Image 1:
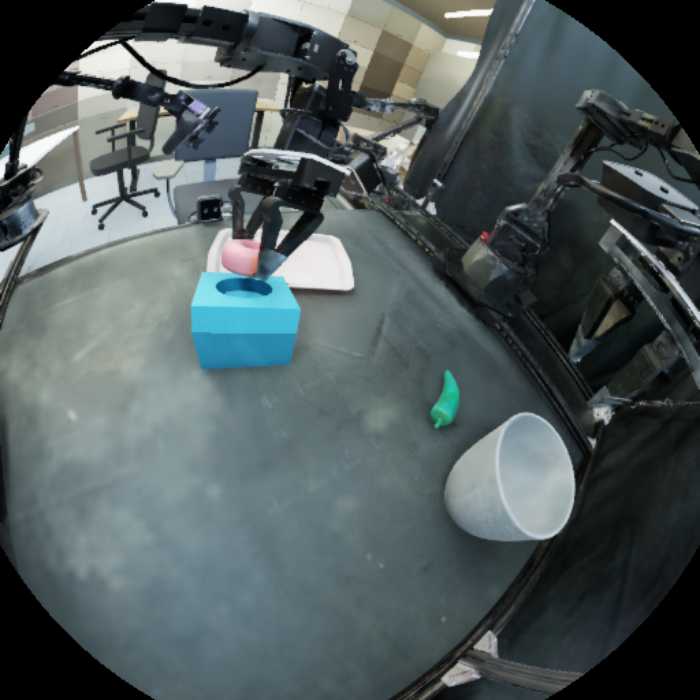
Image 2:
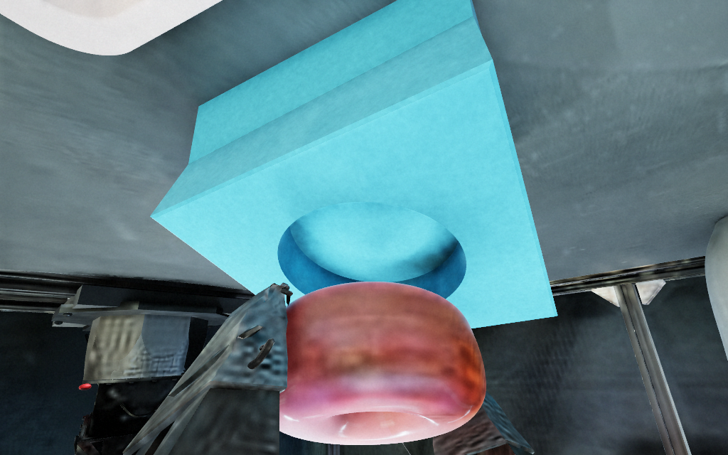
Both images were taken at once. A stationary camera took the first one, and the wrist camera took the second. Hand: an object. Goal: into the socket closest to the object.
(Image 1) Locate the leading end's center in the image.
(246, 269)

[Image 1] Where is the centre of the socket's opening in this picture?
(244, 286)

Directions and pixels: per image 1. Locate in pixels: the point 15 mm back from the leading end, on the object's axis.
(249, 255)

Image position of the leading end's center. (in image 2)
(367, 325)

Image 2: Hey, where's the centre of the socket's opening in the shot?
(370, 270)

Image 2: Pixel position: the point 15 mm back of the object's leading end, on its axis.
(369, 378)

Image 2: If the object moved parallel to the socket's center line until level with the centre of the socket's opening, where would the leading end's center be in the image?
(372, 270)

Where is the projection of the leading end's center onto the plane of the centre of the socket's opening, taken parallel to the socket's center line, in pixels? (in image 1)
(244, 287)

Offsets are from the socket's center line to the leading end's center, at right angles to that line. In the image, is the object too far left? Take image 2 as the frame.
No

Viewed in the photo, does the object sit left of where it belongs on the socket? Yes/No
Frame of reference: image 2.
No

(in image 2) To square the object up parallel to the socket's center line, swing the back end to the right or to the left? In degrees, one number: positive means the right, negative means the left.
-6

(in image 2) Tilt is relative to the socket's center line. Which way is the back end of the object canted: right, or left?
It's canted right.

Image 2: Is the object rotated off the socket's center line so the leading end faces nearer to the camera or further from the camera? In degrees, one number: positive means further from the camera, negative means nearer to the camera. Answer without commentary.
0
